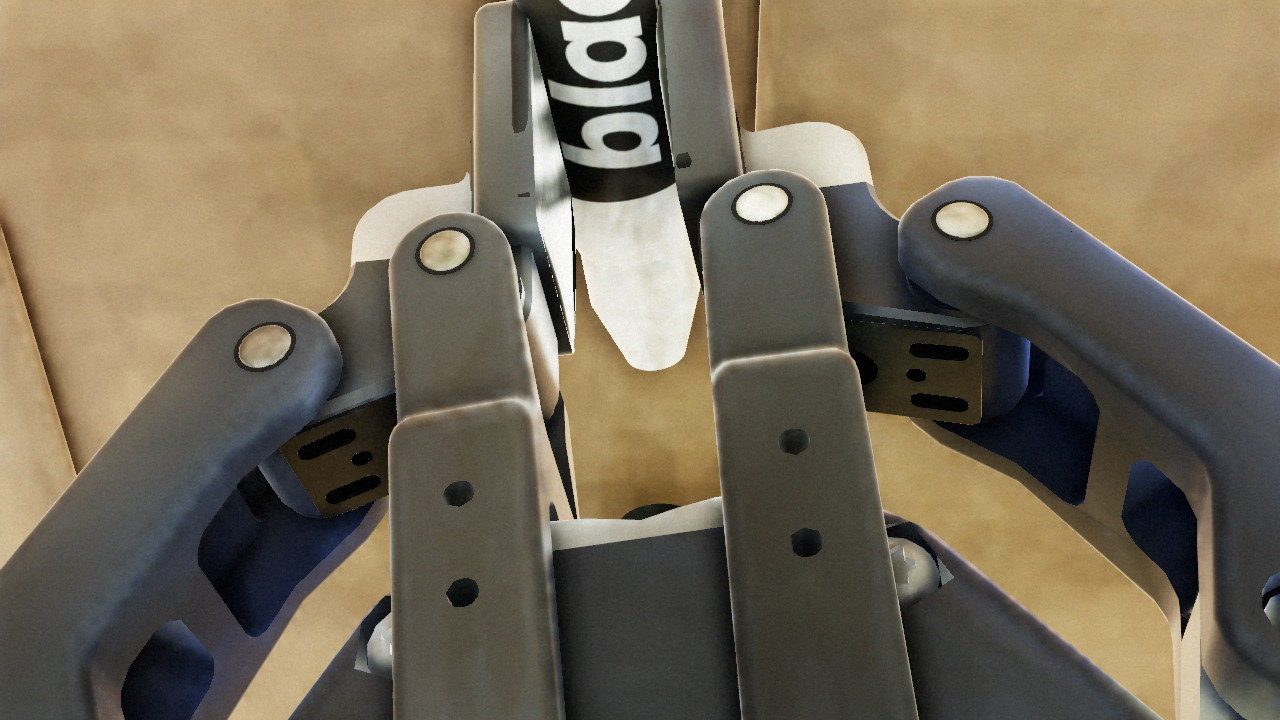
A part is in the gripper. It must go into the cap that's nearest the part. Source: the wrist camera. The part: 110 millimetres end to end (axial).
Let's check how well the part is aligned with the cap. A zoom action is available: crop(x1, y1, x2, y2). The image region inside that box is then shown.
crop(280, 0, 950, 670)
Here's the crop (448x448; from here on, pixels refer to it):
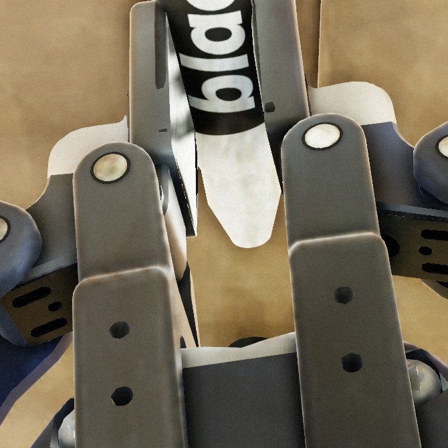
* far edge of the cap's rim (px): [257, 337]
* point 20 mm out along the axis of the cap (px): [260, 288]
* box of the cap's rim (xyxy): [223, 337, 289, 382]

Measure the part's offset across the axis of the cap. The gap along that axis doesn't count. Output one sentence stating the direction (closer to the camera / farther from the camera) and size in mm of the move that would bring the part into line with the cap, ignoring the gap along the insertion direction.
Move it 3 mm farther from the camera.
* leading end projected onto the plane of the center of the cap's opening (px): [244, 366]

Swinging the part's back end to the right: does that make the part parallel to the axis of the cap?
yes

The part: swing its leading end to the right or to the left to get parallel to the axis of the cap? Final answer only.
left

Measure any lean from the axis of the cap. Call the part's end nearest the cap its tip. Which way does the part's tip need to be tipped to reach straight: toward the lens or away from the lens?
Toward the lens, by 2°.
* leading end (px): [251, 235]
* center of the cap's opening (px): [256, 359]
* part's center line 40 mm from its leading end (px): [219, 53]
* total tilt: 11°
